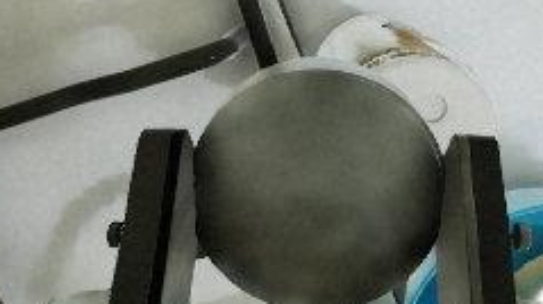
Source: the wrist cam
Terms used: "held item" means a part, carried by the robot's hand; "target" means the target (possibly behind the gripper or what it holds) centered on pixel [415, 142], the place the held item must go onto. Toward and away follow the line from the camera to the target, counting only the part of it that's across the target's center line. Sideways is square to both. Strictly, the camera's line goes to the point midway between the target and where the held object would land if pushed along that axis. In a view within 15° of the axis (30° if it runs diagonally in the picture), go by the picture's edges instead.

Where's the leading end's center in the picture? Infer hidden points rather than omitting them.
[316, 174]
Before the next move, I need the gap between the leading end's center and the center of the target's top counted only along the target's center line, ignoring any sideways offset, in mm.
25.4 mm
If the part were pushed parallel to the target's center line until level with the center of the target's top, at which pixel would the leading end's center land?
[313, 137]
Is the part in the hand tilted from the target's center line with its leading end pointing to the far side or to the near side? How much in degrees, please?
Far side, 0.4 degrees
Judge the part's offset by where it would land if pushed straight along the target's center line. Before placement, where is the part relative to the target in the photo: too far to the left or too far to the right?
It's too far to the left.
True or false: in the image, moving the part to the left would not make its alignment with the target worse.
False
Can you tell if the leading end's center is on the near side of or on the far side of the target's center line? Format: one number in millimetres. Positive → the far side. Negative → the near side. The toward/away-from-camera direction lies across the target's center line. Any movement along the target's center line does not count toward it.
-9.7
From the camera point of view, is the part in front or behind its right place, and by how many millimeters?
In front, 9.7 mm
